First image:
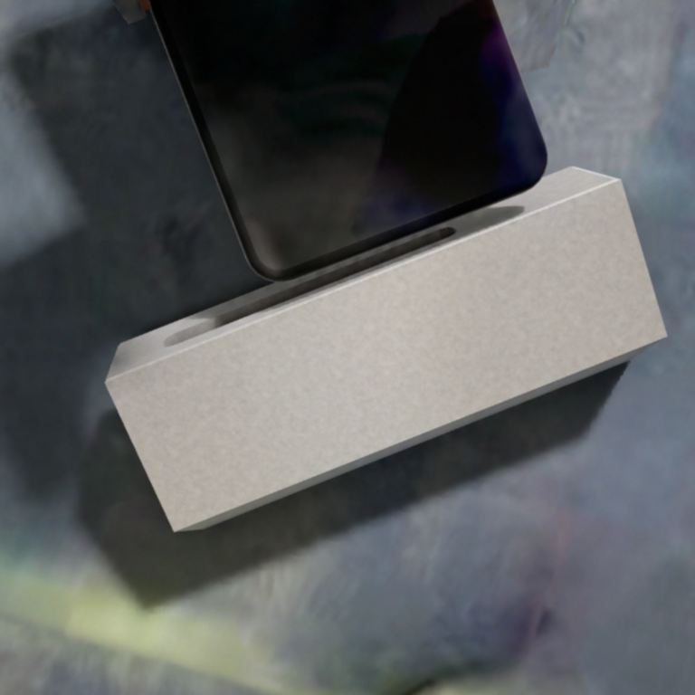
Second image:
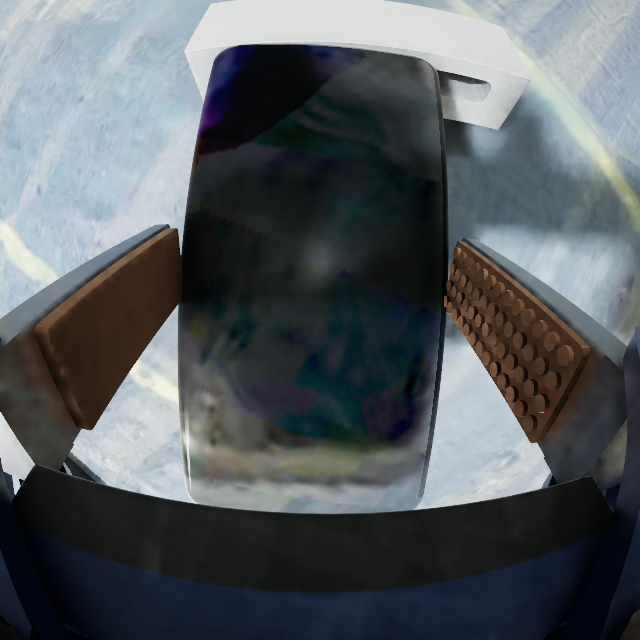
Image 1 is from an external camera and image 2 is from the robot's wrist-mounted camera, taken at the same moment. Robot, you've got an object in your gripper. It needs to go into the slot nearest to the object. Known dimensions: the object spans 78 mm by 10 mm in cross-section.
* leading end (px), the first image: (408, 236)
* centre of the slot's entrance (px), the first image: (309, 286)
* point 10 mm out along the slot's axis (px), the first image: (295, 250)
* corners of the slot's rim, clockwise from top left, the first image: (164, 337), (449, 225), (460, 232), (161, 350)
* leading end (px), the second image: (327, 49)
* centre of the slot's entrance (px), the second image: (395, 75)
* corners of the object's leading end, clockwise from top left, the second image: (227, 42), (427, 55), (420, 69), (231, 57)
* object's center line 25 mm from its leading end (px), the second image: (324, 102)
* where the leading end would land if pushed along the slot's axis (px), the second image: (327, 42)
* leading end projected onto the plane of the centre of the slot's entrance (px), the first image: (415, 257)

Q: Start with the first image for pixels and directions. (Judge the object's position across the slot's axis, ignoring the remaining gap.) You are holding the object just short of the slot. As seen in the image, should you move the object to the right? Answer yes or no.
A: No

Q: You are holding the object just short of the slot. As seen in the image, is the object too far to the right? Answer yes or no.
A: Yes

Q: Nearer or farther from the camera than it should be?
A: nearer

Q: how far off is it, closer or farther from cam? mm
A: closer, 12.6 mm

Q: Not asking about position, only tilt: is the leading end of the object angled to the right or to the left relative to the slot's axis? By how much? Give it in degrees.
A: 0°

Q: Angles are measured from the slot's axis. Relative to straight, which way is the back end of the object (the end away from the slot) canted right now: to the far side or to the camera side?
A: Far side

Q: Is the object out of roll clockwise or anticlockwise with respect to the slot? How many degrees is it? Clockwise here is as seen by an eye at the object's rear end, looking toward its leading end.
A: 2° clockwise
